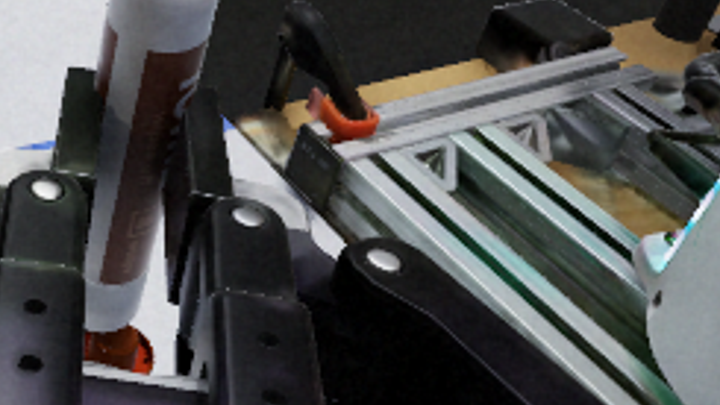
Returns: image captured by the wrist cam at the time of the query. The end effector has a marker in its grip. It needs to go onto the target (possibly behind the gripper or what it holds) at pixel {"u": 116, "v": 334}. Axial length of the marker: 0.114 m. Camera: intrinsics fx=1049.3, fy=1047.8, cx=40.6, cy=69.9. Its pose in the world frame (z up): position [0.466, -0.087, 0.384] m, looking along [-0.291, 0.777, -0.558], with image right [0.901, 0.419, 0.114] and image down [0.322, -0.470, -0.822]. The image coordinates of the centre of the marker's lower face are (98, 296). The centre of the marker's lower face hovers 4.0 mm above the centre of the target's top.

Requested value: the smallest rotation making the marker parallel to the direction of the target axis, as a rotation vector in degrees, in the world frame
[-9, -3, 0]

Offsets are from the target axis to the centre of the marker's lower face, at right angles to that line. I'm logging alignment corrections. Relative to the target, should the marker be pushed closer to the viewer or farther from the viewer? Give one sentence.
It should be pushed closer to the viewer.

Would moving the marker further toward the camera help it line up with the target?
Yes

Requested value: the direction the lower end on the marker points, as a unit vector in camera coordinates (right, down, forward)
[-0.08, 0.72, 0.69]

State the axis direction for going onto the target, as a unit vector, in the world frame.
[0.00, 0.00, -1.00]

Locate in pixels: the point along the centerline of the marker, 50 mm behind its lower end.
(131, 143)

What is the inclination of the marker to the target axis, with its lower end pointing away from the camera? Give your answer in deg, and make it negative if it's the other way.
10

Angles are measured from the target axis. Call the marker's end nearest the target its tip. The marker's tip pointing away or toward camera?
away

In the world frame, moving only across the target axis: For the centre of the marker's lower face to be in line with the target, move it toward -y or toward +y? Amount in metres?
-y, 0.0044 m

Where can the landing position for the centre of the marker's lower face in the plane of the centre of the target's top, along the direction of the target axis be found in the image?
(96, 309)

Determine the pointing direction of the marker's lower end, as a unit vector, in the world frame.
[-0.04, 0.16, -0.99]

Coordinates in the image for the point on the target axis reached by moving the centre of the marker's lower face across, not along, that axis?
(119, 321)
